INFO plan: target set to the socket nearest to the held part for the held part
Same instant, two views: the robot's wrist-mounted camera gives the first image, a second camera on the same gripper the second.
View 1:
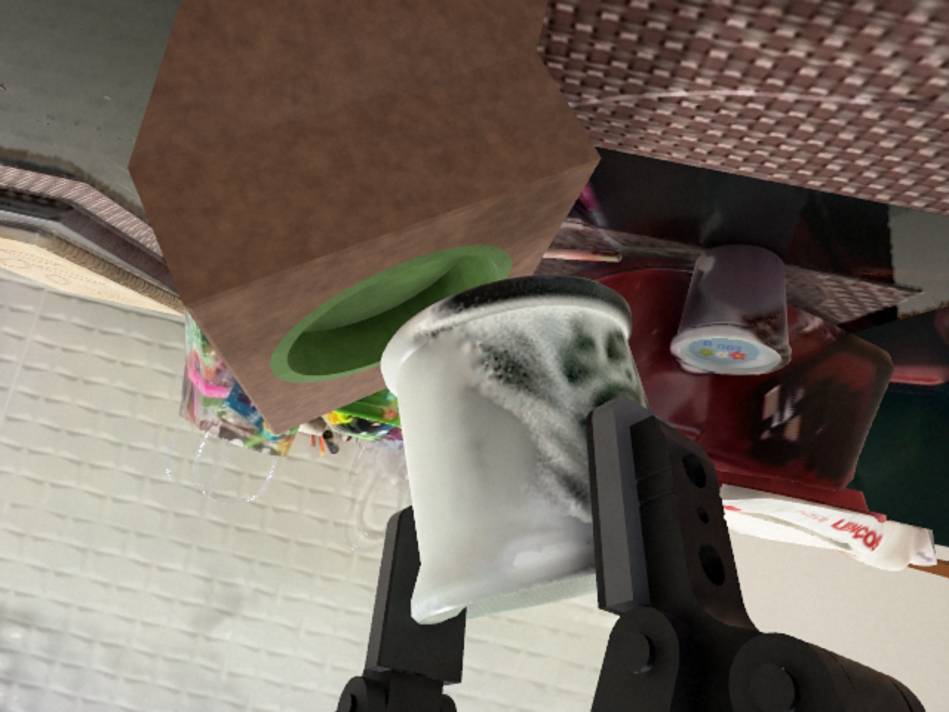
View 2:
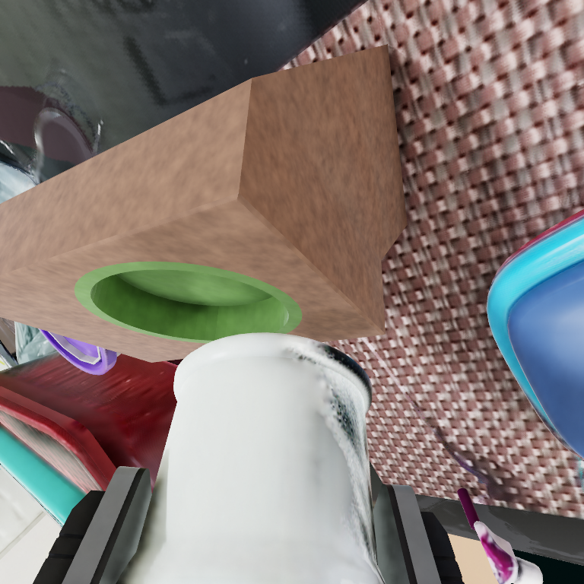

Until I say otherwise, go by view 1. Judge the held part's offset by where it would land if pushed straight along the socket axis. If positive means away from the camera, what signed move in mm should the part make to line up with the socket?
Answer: +18.0 mm
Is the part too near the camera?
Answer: Yes
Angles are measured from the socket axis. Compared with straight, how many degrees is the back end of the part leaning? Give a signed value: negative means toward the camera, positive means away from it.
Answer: -13.2°
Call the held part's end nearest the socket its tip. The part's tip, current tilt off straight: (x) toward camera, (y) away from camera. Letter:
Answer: y
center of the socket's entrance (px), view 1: (397, 320)
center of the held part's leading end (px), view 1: (505, 343)
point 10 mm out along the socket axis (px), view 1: (411, 350)
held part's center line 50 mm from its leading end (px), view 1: (552, 539)
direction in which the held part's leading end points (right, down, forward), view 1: [-0.19, -0.89, 0.42]
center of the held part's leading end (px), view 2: (273, 388)
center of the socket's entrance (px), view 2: (193, 312)
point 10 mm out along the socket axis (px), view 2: (189, 340)
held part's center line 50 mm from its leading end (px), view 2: (257, 567)
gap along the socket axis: 24.5 mm
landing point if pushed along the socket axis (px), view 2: (277, 319)
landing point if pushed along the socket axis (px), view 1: (463, 263)
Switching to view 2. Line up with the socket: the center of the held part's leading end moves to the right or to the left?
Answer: left
